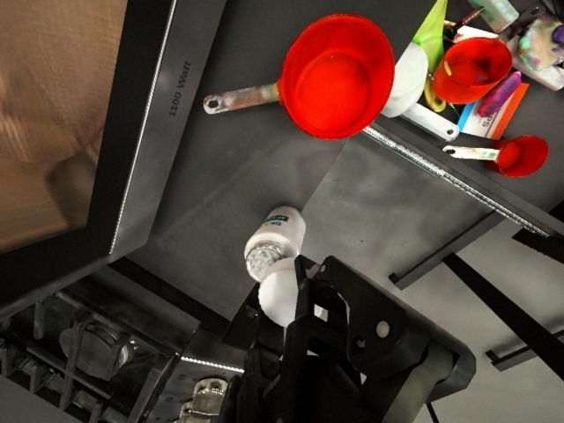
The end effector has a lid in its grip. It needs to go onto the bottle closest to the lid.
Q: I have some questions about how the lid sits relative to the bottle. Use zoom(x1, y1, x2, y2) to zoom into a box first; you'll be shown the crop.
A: zoom(230, 190, 400, 360)
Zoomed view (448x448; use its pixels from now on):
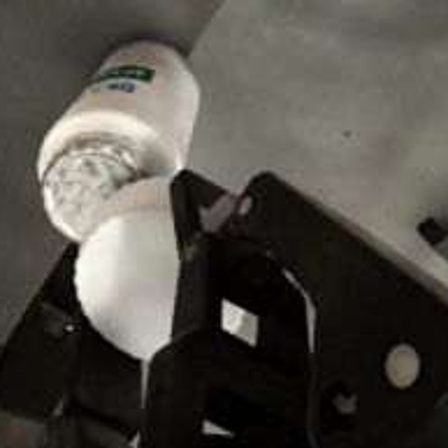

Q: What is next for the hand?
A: Tilt the lid's back end 7 degrees farther from the camera, pivoting on its leading end. Shift the lid 26.8 mm left and 4.8 mm closer to the camera. Then slide it straight on.

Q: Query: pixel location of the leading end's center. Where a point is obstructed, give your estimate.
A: (166, 252)

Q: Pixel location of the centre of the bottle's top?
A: (97, 200)

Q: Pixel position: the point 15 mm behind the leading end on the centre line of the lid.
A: (160, 279)

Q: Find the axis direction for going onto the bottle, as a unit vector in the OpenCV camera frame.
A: [0.19, -0.30, 0.93]

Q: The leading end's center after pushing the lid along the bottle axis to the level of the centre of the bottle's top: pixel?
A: (169, 239)

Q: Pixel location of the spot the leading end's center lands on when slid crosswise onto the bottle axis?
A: (92, 211)

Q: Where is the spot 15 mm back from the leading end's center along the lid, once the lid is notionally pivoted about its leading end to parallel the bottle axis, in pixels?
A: (159, 285)
